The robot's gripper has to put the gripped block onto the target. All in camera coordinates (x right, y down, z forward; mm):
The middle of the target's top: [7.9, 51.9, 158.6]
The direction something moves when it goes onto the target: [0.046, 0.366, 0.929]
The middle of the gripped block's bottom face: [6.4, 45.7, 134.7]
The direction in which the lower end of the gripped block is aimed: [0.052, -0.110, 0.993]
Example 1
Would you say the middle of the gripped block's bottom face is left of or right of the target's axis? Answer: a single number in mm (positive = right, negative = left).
-0.3
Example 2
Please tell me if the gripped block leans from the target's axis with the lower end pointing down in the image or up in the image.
Up
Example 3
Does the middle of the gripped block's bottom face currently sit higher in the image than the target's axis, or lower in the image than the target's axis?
Lower
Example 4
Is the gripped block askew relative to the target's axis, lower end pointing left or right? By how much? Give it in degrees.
1° right
